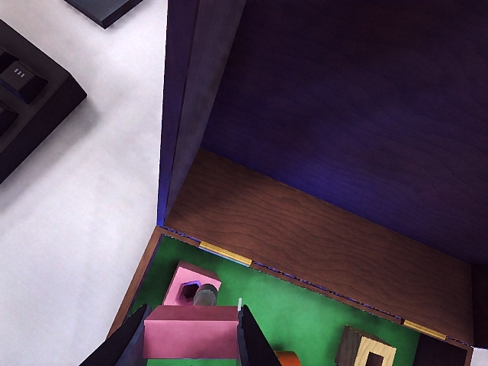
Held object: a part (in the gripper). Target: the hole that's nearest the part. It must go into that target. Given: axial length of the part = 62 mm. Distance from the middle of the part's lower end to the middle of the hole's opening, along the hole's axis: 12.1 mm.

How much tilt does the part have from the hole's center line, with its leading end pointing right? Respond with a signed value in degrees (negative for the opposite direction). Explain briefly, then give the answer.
Leading end at [207, 294]
50 mm back along its center line: [195, 326]
If it were straight, that would be at [217, 331]
The difference has a component of 21.9 px left
At about 2.84 px/mm, that's 21.9 / 2.84 = 7.7 mm
Its rear end leans asin(7.7 / 50) = 9° that way, so its leading end points right
Answer: 9

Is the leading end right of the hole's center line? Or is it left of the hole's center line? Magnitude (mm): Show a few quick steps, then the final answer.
Leading end at [207, 294], hole at [191, 296]
Gap along the axis ≈ 12.1 mm
Pushed straight in, it lands at [205, 289]
Its miss has a component of 14.0 px right
Scale that way ≈ 1.8 px/mm
Offset = 14.0 / 1.8 = 7.8 mm
Answer: Right, 7.8 mm

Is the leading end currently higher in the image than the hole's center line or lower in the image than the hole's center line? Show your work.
Leading end at [207, 294], hole at [191, 296]
Gap along the axis ≈ 12.1 mm
Pushed straight in, it lands at [205, 289]
Its miss has a component of 7.1 px up in the image
Scale that way ≈ 1.84 px/mm
Offset = 7.1 / 1.84 = 3.9 mm
Answer: Higher

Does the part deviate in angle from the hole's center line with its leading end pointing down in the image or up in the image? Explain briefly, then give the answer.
Leading end at [207, 294]
50 mm back along its center line: [195, 326]
If it were straight, that would be at [217, 331]
The difference has a component of 5.9 px up in the image
At about 2.96 px/mm, that's 5.9 / 2.96 = 2.0 mm
Its rear end leans asin(2.0 / 50) = 2° that way, so its leading end points down in the image
Answer: Down

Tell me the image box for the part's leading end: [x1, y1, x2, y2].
[196, 283, 218, 306]

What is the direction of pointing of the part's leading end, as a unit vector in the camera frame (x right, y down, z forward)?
[-0.04, 0.16, 0.99]

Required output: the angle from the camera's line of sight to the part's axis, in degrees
13 degrees

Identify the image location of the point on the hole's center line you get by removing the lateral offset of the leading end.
[192, 303]
